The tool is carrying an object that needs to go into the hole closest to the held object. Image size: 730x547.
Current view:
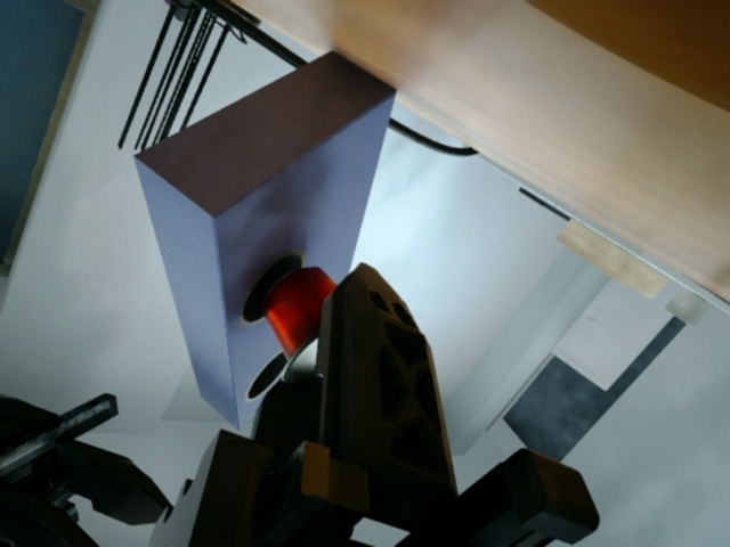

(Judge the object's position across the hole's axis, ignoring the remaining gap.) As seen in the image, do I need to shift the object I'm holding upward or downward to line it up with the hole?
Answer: downward

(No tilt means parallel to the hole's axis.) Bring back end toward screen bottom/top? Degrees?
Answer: Toward screen top, 13°

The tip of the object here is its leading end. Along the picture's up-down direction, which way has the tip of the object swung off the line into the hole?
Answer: Upward

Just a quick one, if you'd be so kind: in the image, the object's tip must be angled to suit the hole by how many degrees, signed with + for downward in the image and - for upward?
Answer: +13°

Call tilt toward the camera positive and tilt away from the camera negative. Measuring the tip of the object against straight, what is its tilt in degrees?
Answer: -5°
